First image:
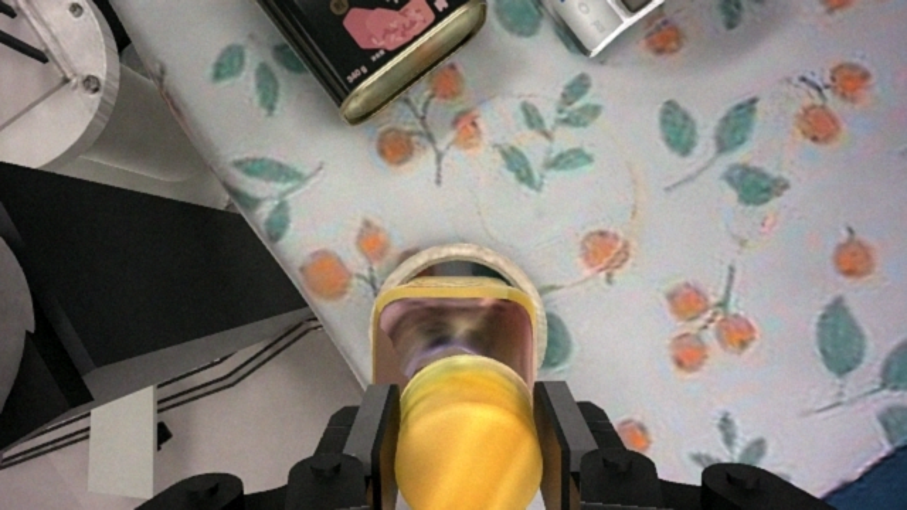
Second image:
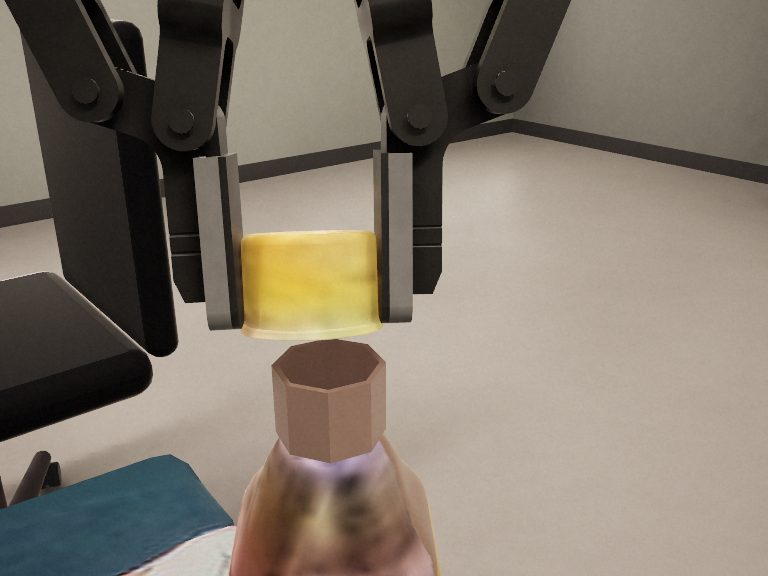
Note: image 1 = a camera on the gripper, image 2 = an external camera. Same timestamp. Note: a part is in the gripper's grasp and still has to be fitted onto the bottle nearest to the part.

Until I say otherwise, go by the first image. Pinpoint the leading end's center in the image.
(466, 417)
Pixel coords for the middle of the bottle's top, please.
(452, 408)
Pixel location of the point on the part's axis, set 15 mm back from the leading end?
(468, 453)
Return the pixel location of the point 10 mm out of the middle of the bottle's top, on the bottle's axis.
(451, 418)
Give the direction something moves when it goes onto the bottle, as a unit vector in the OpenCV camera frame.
[0.01, 0.01, 1.00]
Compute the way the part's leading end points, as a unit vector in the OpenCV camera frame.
[0.00, -0.28, 0.96]
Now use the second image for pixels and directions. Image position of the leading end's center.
(312, 329)
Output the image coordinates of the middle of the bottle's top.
(329, 363)
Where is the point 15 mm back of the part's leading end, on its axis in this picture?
(309, 264)
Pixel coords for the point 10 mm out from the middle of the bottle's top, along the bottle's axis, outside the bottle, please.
(327, 325)
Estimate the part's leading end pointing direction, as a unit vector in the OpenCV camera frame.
[0.03, 0.99, 0.10]
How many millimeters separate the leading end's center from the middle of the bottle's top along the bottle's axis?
9 mm
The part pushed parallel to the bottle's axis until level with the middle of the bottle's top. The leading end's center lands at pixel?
(314, 364)
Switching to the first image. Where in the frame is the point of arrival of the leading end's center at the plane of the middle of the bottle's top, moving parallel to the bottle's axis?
(466, 409)
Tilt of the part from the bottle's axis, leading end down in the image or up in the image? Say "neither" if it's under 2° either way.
up
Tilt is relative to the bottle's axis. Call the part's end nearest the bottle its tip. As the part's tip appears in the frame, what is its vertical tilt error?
Tip tilted up
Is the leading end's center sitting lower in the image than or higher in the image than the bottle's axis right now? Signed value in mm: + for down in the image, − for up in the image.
0
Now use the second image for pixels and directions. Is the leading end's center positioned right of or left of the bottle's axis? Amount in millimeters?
4 mm left
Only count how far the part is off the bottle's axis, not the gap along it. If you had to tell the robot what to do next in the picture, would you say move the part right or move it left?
I'd say move it right.
